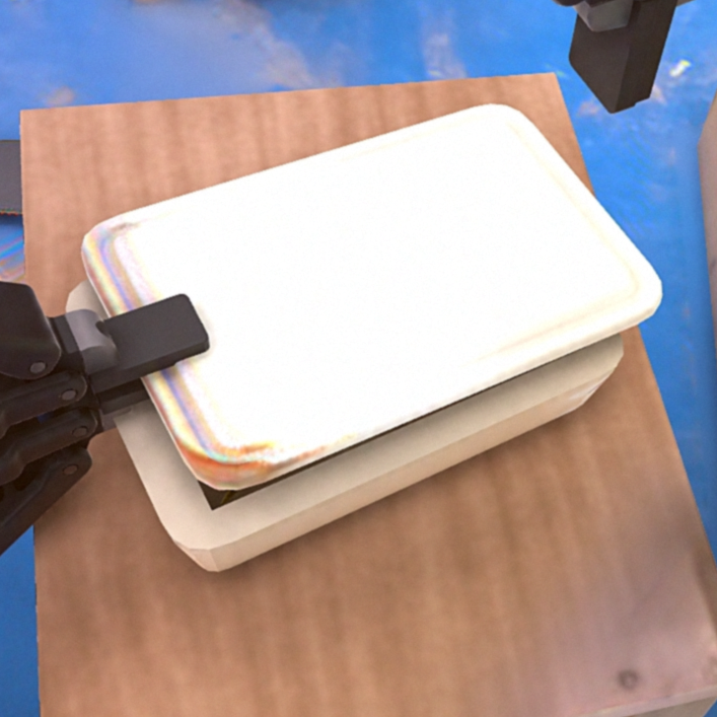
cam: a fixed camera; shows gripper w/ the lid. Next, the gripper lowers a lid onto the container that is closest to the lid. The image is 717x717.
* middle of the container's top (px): [354, 325]
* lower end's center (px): [381, 274]
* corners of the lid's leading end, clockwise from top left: [68, 240], [509, 104], [677, 307], [207, 506]
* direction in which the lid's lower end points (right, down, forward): [-0.16, 0.64, 0.75]
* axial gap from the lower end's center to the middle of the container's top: 9 mm
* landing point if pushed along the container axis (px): [380, 289]

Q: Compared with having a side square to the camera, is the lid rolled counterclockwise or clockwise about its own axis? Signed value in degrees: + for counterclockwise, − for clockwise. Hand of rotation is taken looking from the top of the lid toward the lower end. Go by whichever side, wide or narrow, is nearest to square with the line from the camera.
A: 28

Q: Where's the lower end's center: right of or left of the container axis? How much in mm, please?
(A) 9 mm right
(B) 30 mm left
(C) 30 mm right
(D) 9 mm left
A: A

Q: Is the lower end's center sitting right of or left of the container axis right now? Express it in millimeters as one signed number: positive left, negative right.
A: -9

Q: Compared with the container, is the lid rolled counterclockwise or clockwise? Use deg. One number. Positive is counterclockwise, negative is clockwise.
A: 1

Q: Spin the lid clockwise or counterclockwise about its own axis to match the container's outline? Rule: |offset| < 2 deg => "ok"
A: ok

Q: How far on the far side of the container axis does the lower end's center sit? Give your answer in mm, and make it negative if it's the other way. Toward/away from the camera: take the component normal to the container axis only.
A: 16

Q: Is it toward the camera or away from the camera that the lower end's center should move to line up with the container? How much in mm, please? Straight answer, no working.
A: toward, 16 mm

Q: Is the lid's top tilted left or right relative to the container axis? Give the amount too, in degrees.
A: left, 1 deg

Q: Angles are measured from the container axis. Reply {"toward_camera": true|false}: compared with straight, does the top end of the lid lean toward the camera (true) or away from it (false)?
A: {"toward_camera": false}
